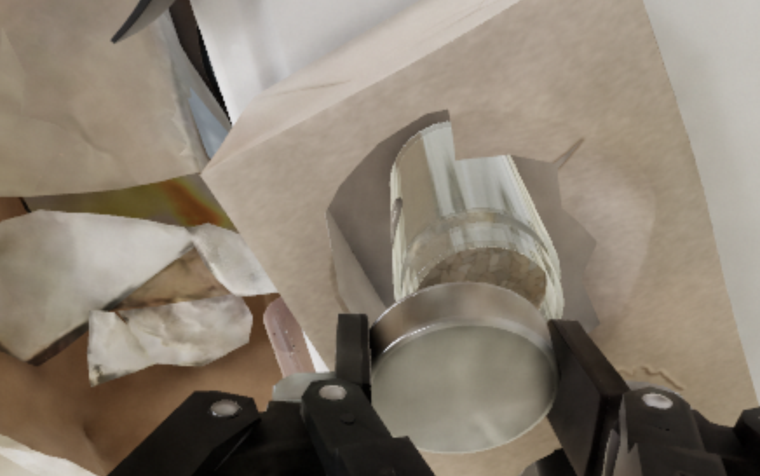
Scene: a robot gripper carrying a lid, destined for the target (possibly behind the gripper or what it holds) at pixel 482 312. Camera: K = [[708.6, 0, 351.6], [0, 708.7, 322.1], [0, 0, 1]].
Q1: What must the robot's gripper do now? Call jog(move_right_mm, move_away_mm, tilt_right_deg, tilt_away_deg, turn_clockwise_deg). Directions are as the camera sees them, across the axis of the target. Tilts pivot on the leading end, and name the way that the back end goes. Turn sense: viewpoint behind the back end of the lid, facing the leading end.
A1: jog(8.5, -4.4, 0, -9, 0)
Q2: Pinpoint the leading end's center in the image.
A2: (455, 354)
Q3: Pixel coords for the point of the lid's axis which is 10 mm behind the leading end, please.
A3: (460, 384)
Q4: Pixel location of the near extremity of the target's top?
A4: (469, 241)
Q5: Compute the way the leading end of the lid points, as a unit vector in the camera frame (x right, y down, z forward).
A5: [-0.01, -0.66, 0.76]
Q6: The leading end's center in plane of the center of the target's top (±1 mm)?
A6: No
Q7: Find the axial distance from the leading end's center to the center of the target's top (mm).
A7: 9.0 mm
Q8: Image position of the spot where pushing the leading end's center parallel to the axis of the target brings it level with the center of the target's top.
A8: (451, 334)
